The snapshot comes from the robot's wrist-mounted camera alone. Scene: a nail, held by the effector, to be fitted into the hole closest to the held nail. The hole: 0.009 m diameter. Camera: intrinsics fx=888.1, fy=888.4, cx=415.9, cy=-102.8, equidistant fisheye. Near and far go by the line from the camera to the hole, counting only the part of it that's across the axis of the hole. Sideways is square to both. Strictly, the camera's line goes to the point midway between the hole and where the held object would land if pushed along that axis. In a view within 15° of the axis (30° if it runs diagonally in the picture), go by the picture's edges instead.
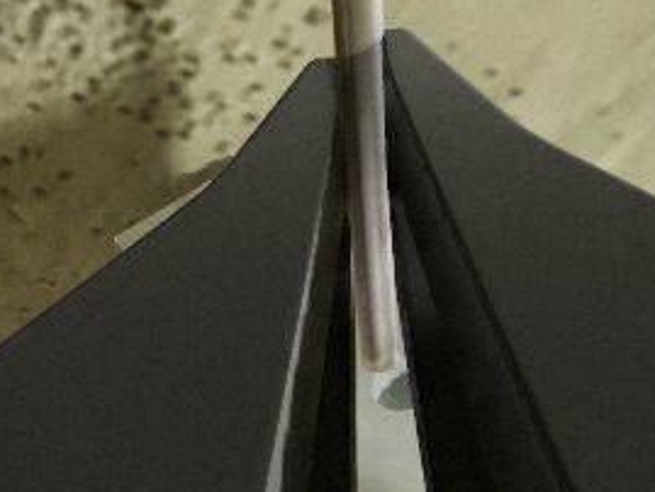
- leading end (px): (379, 361)
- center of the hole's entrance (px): (402, 383)
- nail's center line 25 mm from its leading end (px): (370, 233)
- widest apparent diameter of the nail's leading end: 41 px
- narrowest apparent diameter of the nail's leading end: 32 px
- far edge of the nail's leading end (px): (370, 347)
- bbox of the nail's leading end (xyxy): [358, 345, 399, 377]
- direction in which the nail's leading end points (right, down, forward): [0.01, 0.91, 0.41]
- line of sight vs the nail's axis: 36 deg
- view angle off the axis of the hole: 29 deg
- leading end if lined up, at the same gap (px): (377, 340)
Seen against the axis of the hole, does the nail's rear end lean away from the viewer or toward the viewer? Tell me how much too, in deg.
2 deg away
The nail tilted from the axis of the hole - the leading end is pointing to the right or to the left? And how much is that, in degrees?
15 deg left
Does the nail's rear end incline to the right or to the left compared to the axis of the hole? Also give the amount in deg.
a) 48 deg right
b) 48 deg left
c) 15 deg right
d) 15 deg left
c
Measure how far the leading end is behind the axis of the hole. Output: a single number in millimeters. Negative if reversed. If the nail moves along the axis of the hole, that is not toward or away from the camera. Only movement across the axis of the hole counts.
-3.1
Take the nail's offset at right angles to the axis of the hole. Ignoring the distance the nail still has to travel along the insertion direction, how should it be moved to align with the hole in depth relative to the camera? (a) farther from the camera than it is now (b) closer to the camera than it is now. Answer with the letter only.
a
